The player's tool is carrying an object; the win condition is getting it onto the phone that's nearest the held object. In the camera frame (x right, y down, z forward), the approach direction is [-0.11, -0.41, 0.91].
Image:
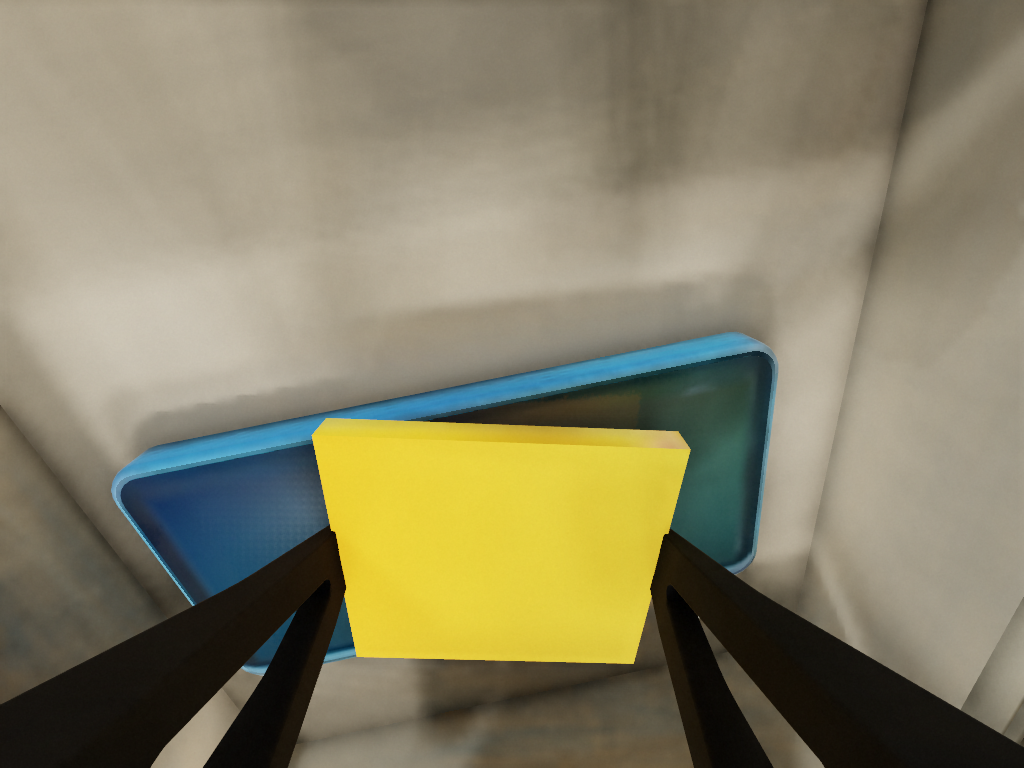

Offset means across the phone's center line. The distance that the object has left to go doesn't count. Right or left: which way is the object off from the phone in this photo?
It's off to the right.

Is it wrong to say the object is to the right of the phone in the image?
No

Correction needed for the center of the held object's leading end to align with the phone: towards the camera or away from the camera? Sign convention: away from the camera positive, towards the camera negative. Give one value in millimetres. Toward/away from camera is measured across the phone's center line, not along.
0.7

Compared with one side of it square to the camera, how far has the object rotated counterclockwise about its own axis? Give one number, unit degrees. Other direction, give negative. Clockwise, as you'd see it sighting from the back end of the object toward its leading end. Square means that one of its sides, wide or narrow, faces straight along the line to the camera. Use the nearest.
1

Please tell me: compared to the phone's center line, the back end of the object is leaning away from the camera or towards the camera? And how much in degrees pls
0°

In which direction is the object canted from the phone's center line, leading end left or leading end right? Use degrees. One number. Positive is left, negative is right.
-7

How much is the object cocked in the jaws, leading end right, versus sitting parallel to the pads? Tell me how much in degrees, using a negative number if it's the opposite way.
0

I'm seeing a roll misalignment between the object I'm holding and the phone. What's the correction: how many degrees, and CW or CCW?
11° CCW

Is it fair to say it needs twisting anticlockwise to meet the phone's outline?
Yes

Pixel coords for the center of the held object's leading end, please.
[499, 545]

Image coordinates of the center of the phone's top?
[481, 534]

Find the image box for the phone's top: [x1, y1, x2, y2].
[89, 338, 786, 684]

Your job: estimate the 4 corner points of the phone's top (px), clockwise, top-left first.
[89, 477], [786, 338], [756, 573], [246, 684]

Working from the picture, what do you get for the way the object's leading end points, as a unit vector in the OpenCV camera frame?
[0.01, -0.42, 0.91]

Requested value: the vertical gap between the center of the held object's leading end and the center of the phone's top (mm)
5.6 mm

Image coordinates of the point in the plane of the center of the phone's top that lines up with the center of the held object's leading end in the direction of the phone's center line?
[497, 530]

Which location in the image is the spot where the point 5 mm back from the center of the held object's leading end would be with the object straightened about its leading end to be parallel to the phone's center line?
[501, 560]
